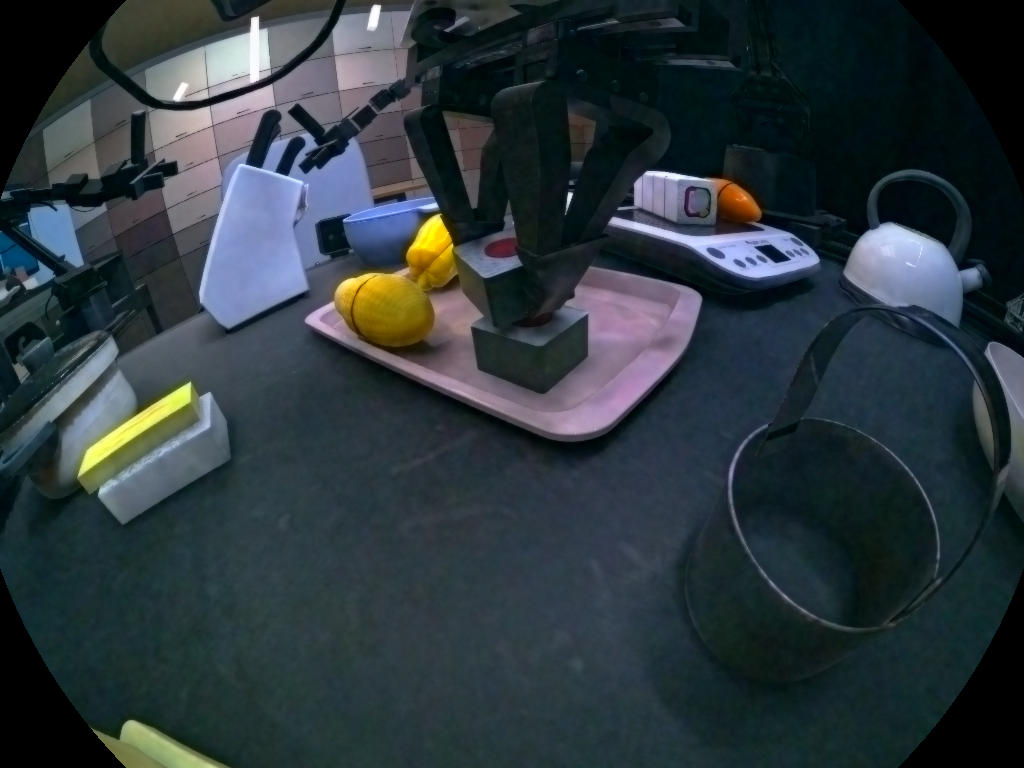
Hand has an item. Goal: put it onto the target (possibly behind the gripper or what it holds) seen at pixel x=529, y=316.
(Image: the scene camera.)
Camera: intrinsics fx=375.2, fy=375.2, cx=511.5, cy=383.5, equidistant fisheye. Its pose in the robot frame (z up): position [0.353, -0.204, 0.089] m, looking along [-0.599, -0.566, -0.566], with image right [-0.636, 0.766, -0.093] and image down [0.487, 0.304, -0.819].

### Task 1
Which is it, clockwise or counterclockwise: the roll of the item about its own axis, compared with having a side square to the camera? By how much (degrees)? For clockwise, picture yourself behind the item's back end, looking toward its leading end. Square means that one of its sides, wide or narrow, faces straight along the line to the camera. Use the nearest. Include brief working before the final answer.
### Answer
Across its leading end, its midline runs from [477, 309] to [552, 280]
Square to the camera, that would run from [474, 301] to [558, 287]
So it's rolled about 22° counterclockwise
So: 22 degrees counterclockwise
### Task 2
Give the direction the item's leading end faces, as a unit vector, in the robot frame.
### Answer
[-0.16, -0.05, -0.99]
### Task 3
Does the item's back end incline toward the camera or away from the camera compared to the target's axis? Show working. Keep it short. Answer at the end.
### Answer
Leading end at [516, 294]
20 mm back along its center line: [508, 250]
If it were straight, that would be at [511, 248]
The difference has a component of 1.9 px toward the camera
At about 0.61 px/mm, that's 1.9 / 0.61 = 3.1 mm
Its back end leans asin(3.1 / 20) = 9° that way, so its leading end points away from the camera
So: toward
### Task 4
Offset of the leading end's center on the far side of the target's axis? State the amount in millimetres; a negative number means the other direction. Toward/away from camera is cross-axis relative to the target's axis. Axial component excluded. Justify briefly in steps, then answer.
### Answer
Leading end at [516, 294], target at [529, 316]
Gap along the axis ≈ 7.7 mm
Pushed straight on, it lands at [517, 310]
Its miss has a component of 6.2 px away from the camera
Scale that way ≈ 0.97 px/mm
Offset = 6.2 / 0.97 = 6.4 mm
So: 6.4
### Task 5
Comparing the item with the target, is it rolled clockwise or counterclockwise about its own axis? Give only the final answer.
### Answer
clockwise
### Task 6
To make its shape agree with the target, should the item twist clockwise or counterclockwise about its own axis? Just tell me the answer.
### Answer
counterclockwise
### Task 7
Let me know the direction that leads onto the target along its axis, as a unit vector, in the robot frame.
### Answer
[0.00, 0.00, -1.00]
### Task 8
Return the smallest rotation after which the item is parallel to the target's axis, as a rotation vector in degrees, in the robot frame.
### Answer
[3, -9, 0]
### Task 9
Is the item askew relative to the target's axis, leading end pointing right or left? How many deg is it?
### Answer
4 degrees right
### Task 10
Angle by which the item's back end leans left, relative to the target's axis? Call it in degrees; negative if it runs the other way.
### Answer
4
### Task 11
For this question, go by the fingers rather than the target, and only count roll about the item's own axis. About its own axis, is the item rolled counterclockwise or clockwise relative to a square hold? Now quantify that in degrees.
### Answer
7 degrees clockwise
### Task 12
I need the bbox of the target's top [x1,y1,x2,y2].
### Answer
[467, 294, 591, 345]
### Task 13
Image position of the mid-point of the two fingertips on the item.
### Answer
[504, 295]
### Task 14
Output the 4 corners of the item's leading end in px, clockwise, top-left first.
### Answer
[461, 292], [531, 266], [577, 298], [496, 330]
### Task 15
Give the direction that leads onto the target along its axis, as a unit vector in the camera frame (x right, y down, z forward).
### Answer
[0.09, 0.82, 0.57]
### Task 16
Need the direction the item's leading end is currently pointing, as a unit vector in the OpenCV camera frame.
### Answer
[0.15, 0.72, 0.68]
